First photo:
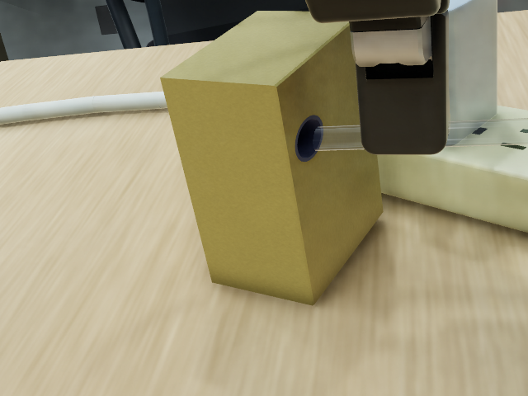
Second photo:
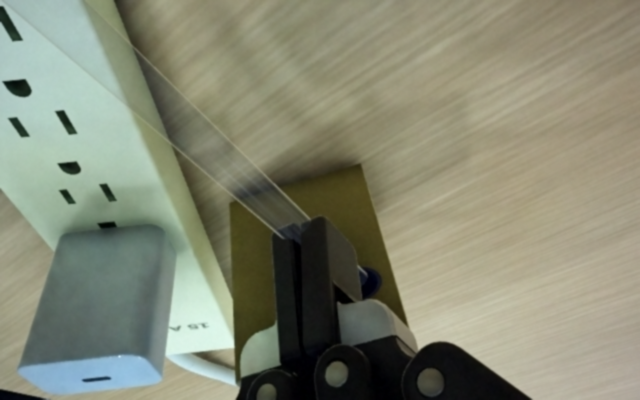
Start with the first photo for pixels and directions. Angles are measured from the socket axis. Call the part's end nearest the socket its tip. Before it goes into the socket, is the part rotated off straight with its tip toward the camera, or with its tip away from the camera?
It's rotated with its tip toward the camera.

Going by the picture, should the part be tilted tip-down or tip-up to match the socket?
tip-up

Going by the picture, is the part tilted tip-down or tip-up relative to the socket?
tip-down

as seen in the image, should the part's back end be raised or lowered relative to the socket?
it should be lowered.
